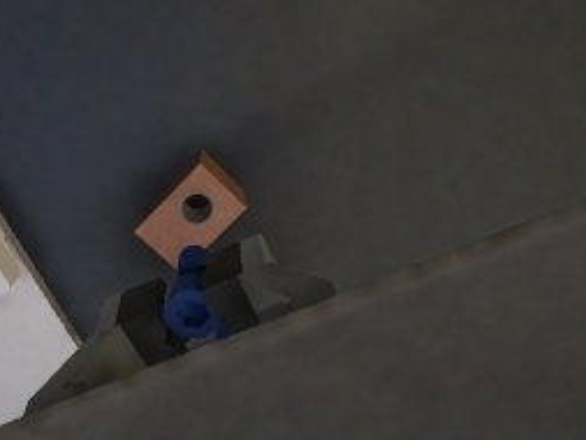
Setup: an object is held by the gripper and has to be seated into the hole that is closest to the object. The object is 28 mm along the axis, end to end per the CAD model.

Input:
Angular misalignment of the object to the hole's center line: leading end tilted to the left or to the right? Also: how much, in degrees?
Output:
0.3° right
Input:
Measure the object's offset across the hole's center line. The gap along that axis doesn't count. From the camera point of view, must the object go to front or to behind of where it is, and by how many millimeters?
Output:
To front, 3 mm
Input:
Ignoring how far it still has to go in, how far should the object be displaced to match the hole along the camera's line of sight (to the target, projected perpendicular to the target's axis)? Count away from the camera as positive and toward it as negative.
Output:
-3 mm
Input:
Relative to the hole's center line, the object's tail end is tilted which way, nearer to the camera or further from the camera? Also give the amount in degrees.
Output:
6.2° further
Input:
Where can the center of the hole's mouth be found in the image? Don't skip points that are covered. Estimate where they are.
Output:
(196, 208)
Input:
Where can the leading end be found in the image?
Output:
(194, 258)
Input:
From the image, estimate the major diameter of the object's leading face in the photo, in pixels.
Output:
31
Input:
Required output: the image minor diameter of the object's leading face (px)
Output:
27
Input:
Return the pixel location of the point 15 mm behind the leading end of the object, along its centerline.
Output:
(192, 286)
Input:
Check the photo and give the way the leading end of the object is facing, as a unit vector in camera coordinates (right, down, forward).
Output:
[0.04, -0.46, 0.89]
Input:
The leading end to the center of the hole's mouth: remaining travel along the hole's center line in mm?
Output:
Can't tell exactly at this size: about 22 to 41 mm. A closer look would help.
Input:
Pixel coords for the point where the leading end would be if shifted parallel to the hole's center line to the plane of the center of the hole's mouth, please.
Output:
(196, 218)
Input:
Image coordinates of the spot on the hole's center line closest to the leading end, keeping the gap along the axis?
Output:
(194, 246)
